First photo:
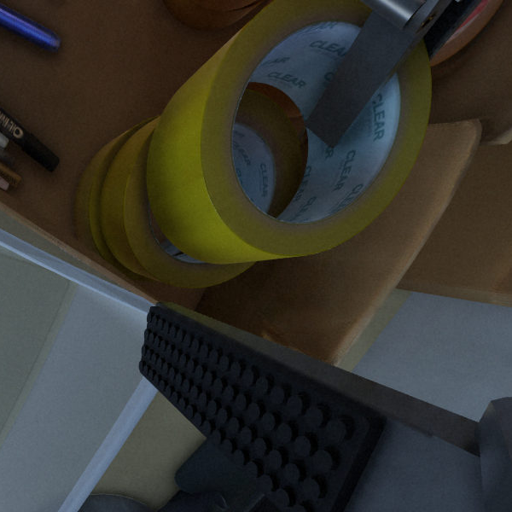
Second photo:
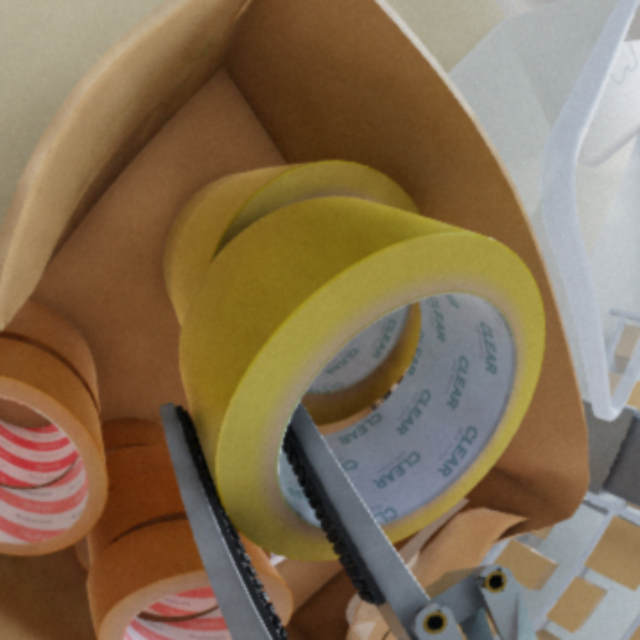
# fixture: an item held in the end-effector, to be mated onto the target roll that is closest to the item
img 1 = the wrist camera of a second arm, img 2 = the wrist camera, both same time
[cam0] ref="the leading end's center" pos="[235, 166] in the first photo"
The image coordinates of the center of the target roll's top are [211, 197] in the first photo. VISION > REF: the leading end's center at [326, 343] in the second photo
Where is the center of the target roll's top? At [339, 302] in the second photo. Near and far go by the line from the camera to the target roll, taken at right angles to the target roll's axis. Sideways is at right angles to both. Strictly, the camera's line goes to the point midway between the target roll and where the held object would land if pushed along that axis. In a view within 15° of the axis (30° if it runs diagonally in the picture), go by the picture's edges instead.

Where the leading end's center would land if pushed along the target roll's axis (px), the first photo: [226, 168]
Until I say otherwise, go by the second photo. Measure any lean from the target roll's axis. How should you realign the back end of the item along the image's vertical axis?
Tilt it up
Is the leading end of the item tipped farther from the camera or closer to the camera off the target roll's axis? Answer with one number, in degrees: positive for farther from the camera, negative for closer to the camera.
2
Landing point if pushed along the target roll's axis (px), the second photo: [313, 335]
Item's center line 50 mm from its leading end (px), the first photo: [299, 136]
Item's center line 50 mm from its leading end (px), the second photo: [396, 411]
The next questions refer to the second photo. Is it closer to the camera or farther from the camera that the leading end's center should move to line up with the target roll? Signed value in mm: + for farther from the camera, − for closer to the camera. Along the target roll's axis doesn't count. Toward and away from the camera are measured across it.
4
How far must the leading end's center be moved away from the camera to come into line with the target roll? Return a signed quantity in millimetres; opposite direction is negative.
4
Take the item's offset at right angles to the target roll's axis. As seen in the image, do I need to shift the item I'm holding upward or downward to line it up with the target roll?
upward
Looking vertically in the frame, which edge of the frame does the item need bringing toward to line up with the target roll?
The top edge
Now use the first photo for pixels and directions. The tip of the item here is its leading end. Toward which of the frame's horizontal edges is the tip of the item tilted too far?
Toward the bottom edge
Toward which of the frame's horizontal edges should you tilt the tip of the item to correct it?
Toward the top edge
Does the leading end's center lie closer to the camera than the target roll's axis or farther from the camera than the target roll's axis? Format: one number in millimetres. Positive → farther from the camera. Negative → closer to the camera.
9
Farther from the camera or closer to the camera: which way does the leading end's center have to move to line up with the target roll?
Closer
